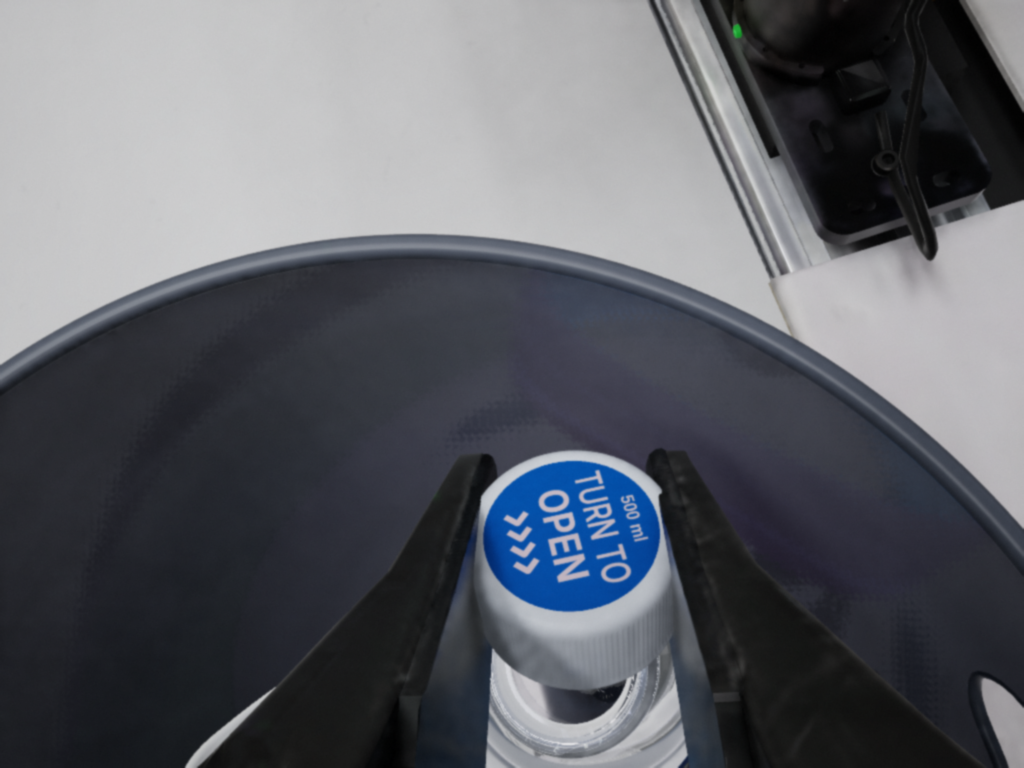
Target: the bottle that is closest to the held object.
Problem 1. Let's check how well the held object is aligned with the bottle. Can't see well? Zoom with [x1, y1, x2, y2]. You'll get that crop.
[330, 208, 890, 768]
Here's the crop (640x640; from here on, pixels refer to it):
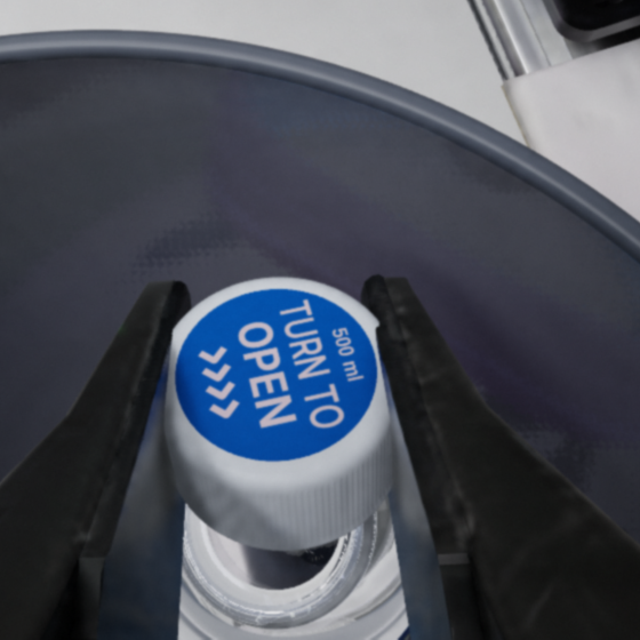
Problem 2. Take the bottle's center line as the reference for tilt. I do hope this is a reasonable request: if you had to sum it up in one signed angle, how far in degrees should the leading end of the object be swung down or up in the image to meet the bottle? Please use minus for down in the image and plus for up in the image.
+27°
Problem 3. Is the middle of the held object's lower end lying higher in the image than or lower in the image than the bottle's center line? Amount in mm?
11.3 mm higher
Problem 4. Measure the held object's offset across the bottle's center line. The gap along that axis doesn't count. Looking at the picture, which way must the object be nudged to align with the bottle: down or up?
Down
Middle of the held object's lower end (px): (283, 437)
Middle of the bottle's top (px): (266, 523)
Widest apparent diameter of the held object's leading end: 235 px
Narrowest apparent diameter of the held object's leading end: 209 px
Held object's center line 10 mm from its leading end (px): (278, 397)
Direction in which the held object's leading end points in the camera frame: [0.12, 0.67, 0.73]
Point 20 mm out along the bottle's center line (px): (257, 530)
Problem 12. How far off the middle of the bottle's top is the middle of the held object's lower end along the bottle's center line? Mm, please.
Unclear from nearly end-on: about 0 to 15 mm. A look from the side would settle it.
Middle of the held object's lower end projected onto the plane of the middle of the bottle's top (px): (286, 440)
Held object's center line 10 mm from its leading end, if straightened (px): (280, 434)
